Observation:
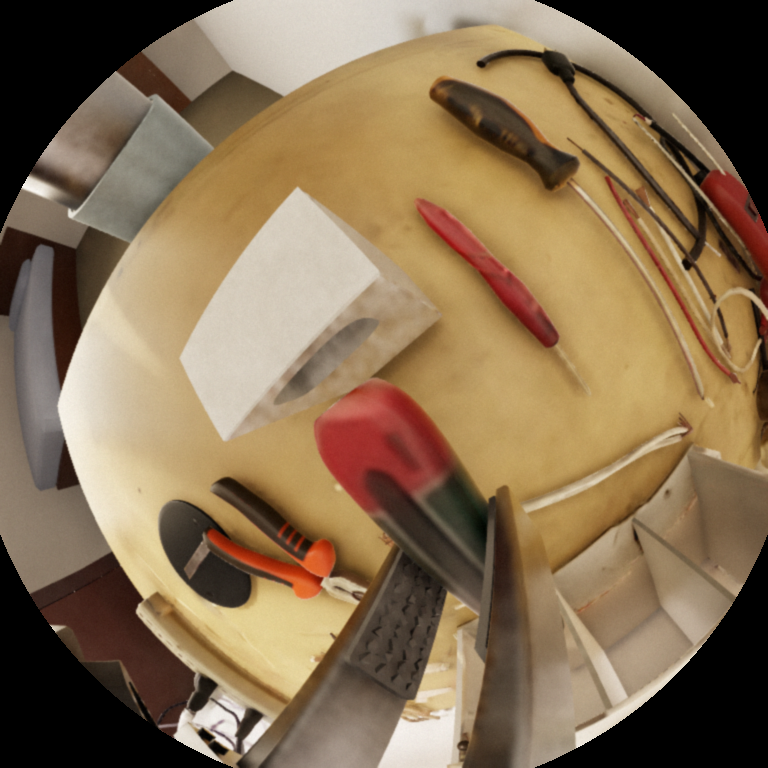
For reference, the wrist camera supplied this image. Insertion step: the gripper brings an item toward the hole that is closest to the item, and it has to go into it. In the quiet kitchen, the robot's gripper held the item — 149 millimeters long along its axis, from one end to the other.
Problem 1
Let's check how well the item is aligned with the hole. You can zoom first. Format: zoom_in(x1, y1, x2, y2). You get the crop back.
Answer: zoom_in(130, 290, 590, 750)
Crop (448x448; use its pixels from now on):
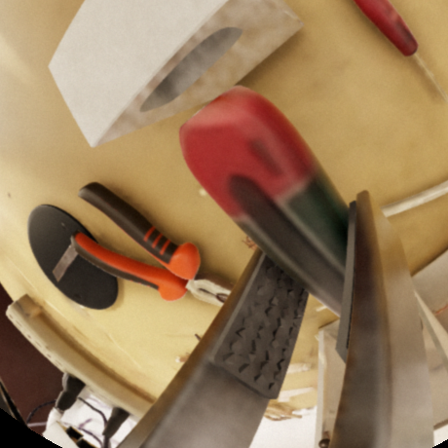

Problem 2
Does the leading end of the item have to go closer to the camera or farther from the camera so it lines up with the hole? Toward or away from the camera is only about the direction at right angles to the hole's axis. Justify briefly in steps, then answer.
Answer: Leading end at [207, 106], hole at [190, 71]
Gap along the axis ≈ 9.5 mm
Pushed straight in, it lands at [186, 78]
Its miss has a component of 3.1 px farther from the camera
Scale that way ≈ 0.95 px/mm
Offset = 3.1 / 0.95 = 3.3 mm
So: Closer

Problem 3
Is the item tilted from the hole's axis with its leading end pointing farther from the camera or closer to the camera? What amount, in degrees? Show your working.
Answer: Leading end at [207, 106]
50 mm back along its center line: [312, 235]
If it were straight, that would be at [315, 241]
The difference has a component of 6.3 px farther from the camera
At about 1.49 px/mm, that's 6.3 / 1.49 = 4.2 mm
Its tail end leans asin(4.2 / 50) = 5° that way, so its leading end points closer to the camera
So: Closer, 5°

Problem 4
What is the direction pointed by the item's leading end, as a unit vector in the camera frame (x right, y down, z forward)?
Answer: [-0.61, -0.79, 0.00]

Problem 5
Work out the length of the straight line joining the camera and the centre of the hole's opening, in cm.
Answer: 7.4 cm

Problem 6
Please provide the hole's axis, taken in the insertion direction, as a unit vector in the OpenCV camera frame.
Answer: [-0.61, -0.79, 0.09]

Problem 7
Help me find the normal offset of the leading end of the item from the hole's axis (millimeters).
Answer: 3.7 mm
